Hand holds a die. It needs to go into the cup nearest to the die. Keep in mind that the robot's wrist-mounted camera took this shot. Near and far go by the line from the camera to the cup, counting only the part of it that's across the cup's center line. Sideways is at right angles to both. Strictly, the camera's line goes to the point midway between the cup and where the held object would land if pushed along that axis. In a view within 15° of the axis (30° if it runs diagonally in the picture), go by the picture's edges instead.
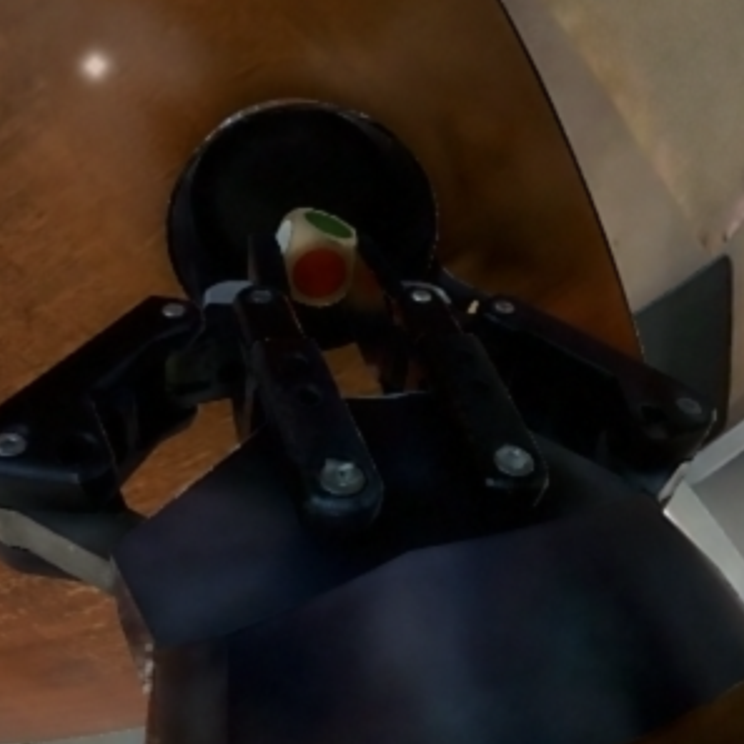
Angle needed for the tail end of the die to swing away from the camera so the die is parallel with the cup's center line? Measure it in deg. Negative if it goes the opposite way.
-1
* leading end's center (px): (308, 240)
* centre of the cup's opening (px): (306, 237)
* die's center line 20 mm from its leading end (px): (318, 271)
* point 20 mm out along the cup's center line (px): (316, 265)
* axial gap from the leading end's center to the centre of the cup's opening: 1.8 mm
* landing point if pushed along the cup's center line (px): (307, 238)
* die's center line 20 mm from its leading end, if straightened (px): (319, 269)
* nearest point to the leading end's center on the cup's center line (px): (307, 239)
